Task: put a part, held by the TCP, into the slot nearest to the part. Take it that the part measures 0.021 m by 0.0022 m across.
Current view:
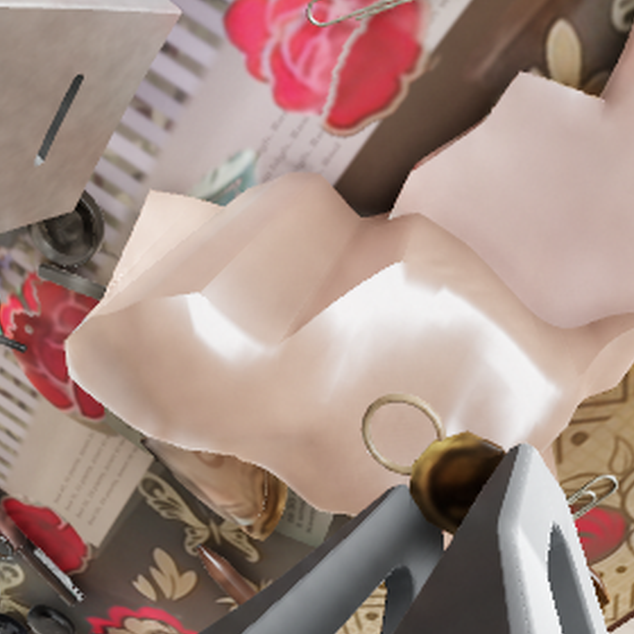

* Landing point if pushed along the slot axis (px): (67, 117)

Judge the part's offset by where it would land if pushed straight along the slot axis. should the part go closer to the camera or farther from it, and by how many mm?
closer to the camera, 1.8 mm

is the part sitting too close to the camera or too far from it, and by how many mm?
too far from the camera, 1.8 mm
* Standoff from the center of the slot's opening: 79.2 mm

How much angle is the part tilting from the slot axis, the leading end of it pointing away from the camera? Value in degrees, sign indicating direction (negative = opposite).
3

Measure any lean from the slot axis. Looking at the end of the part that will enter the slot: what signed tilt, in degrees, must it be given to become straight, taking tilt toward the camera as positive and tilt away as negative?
3°
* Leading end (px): (369, 405)
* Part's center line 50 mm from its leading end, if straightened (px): (577, 587)
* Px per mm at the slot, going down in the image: 5.3

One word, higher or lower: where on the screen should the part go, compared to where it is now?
lower

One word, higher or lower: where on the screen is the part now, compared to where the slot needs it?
higher
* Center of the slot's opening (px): (57, 121)

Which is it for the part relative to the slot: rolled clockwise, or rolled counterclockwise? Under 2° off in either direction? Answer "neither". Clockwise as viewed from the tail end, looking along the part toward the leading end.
neither
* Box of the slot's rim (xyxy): [34, 74, 83, 166]
